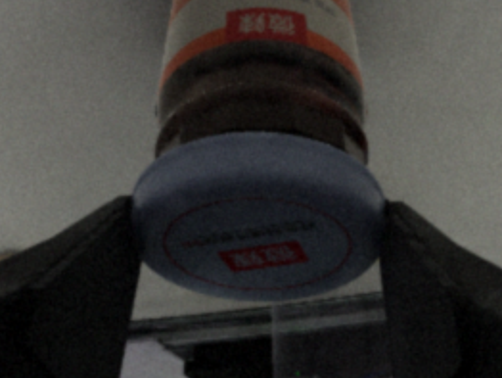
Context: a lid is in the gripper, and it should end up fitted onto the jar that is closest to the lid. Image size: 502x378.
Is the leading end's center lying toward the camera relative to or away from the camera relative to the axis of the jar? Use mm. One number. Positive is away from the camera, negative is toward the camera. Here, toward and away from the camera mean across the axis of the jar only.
-5.9
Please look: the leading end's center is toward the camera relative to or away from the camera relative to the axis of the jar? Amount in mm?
5.9 mm toward
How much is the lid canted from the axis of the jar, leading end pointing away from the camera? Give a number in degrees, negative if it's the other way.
0
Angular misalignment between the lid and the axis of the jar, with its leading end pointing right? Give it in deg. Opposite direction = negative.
+1
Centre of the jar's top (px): [261, 195]
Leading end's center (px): [258, 211]
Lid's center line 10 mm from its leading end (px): [257, 247]
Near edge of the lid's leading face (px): [258, 130]
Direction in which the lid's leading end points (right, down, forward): [0.02, -0.80, 0.60]
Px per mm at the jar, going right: 3.8
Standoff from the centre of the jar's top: 9.1 mm
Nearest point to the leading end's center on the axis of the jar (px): [261, 224]
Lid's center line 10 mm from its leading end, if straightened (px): [257, 246]
